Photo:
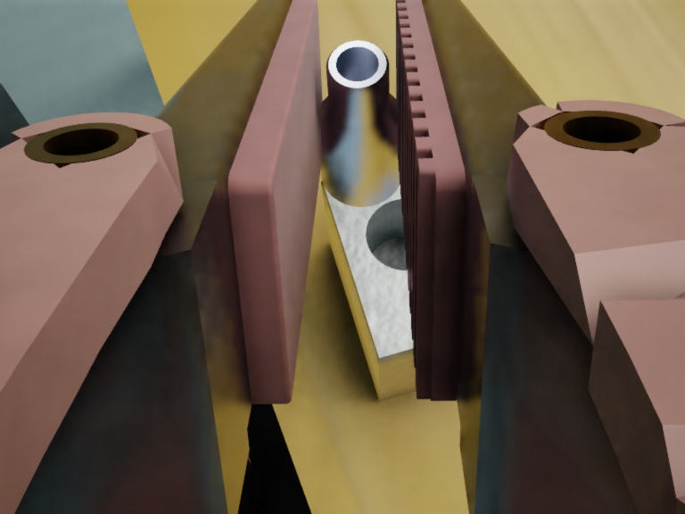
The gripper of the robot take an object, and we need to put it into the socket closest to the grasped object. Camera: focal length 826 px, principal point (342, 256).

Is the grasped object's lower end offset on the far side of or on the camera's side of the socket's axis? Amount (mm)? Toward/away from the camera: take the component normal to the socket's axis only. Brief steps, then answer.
Bottom at (361, 172), socket at (405, 233)
Gap along the axis ≈ 23.5 mm
Pushed straight in, it lands at (365, 243)
Its miss has a component of 9.7 px towards the camera
Scale that way ≈ 5.27 px/mm
Offset = 9.7 / 5.27 = 1.8 mm
Answer: Camera's side, 1.8 mm
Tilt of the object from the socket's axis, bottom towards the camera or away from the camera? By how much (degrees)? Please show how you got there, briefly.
Bottom at (361, 172)
20 mm back along its center line: (358, 89)
If it were straight, that would be at (357, 88)
The difference has a component of 1.5 px towards the camera
At about 6.72 px/mm, that's 1.5 / 6.72 = 0.2 mm
Its tail end leans asin(0.2 / 20) = 1° that way, so its bottom points away from the camera
Answer: Away, 1°
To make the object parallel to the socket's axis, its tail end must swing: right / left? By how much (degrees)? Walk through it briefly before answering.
Bottom at (361, 172)
20 mm back along its center line: (358, 89)
If it were straight, that would be at (357, 88)
The difference has a component of 0.9 px right
At about 8.18 px/mm, that's 0.9 / 8.18 = 0.1 mm
Its tail end leans asin(0.1 / 20) = 0° that way
Answer: 0°
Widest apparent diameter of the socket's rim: 80 px
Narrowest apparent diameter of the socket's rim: 71 px
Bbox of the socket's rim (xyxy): [365, 198, 446, 270]
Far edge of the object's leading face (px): (362, 137)
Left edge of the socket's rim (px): (365, 234)
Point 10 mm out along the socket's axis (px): (407, 205)
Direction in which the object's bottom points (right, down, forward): [0.04, 0.41, 0.91]
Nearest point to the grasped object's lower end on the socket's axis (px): (409, 161)
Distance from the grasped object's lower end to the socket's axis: 7.1 mm
